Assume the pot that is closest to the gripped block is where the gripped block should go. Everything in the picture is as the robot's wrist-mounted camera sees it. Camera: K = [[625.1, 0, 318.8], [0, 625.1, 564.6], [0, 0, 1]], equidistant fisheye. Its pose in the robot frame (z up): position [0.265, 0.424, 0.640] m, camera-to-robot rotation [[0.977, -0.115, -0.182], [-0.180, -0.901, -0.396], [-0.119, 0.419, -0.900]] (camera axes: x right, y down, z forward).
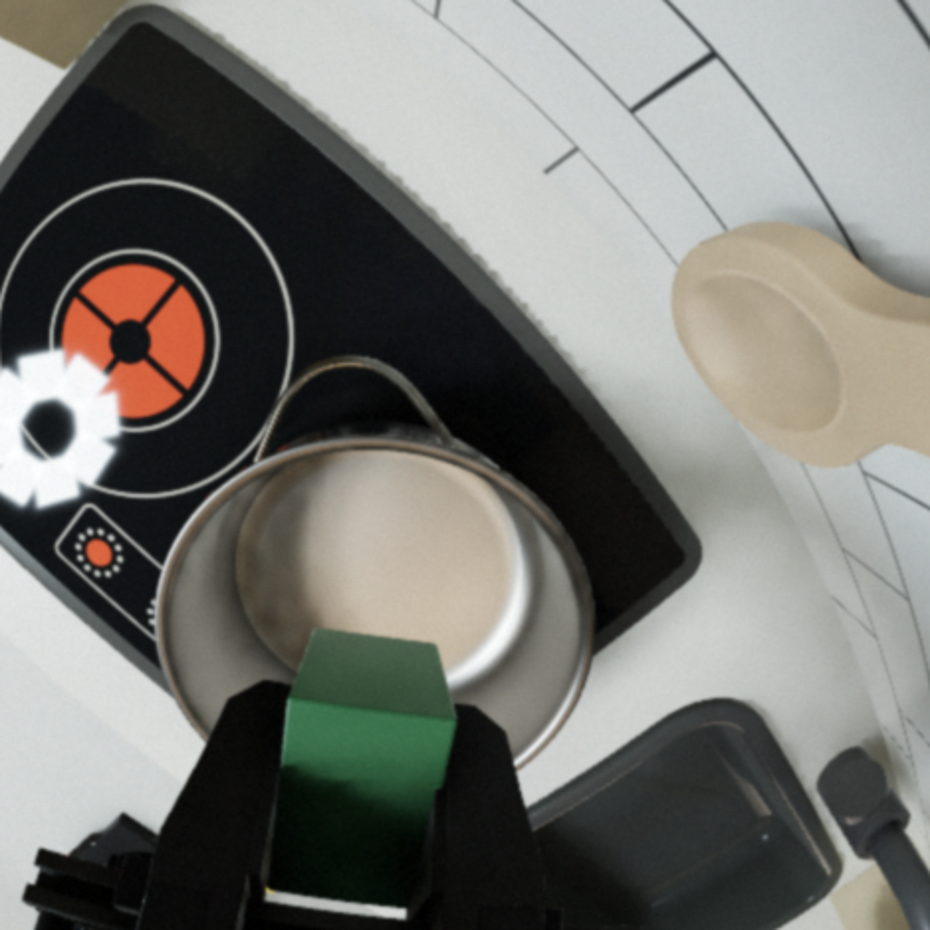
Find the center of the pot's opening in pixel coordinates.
(371, 660)

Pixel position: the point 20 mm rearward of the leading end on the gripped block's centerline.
(359, 763)

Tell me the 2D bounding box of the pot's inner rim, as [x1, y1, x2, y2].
[163, 446, 583, 808]

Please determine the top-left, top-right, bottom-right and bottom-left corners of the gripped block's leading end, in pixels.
(313, 626), (437, 642), (407, 801), (294, 785)

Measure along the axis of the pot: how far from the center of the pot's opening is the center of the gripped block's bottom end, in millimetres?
35.4 mm

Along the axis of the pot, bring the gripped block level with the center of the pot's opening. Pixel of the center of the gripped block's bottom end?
(371, 633)

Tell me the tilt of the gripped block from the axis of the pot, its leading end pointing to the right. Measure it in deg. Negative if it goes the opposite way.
-1

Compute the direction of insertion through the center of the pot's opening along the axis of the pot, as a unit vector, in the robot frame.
[0.00, 0.00, -1.00]

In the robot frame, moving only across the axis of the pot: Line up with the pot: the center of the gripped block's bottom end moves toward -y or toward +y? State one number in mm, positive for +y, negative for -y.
-8.3

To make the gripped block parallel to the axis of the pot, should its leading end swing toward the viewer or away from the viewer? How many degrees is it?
Toward, 14°

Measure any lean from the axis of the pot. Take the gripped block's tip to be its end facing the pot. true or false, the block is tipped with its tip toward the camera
false

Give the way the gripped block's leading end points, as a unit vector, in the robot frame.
[-0.06, -0.24, -0.97]

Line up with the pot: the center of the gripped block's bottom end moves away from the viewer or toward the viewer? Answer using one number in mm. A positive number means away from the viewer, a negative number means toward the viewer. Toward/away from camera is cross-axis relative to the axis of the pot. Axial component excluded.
+8.4

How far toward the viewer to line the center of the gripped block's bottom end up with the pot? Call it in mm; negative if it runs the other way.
-8.4

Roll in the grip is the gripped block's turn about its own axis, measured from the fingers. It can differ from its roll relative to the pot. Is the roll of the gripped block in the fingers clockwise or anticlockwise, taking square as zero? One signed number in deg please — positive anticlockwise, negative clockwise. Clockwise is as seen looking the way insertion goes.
0
